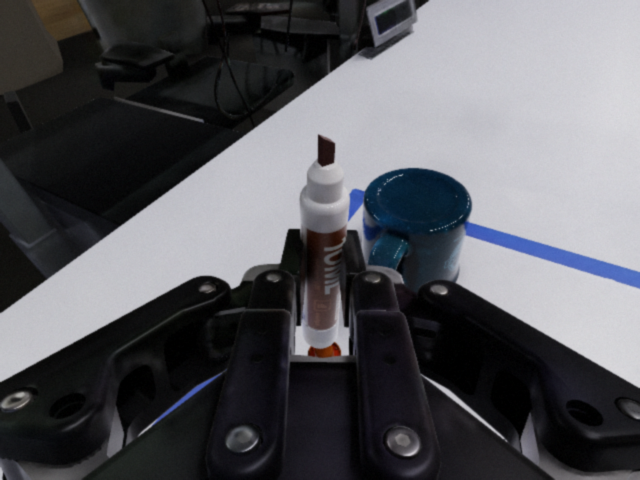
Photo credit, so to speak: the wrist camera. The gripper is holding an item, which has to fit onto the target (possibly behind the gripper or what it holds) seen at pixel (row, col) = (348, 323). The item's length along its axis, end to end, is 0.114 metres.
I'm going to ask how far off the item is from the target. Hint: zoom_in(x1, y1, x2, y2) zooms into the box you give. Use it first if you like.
zoom_in(280, 270, 390, 380)
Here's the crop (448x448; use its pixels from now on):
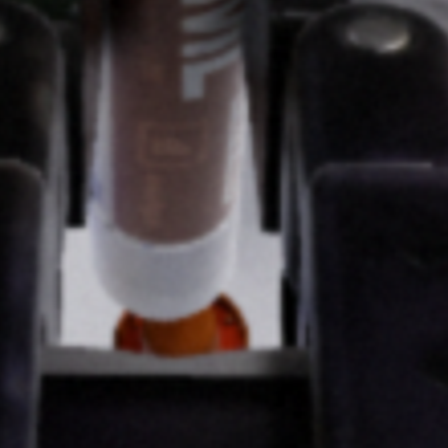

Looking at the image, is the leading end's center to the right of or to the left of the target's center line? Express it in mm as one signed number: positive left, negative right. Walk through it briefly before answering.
Leading end at x=163, y=255, target at x=177, y=319
Gap along the axis ≈ 18.5 mm
Pushed straight on, it lands at x=173, y=331
Its miss has a component of 5.7 px left
Scale that way ≈ 7.44 px/mm
Offset = 5.7 / 7.44 = 0.8 mm
=> +0.8

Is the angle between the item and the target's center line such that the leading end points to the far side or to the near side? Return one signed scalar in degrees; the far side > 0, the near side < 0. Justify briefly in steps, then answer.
Leading end at x=163, y=255
30 mm back along its center line: x=168, y=116
If it were straight, that would be at x=143, y=108
The difference has a component of 10.3 px to the near side
At about 7.12 px/mm, that's 10.3 / 7.12 = 1.4 mm
Its rear end leans asin(1.4 / 30) = 3° that way, so its leading end points to the far side
=> +3

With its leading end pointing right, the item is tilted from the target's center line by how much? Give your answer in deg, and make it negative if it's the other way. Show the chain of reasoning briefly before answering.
Leading end at x=163, y=255
30 mm back along its center line: x=168, y=116
If it were straight, that would be at x=143, y=108
The difference has a component of 23.7 px right
At about 8.91 px/mm, that's 23.7 / 8.91 = 2.7 mm
Its rear end leans asin(2.7 / 30) = 5° that way, so its leading end points left
=> -5
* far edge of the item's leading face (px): x=155, y=194
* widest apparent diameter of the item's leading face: 143 px
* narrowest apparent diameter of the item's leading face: 126 px
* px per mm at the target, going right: 7.4
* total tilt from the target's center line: 6°
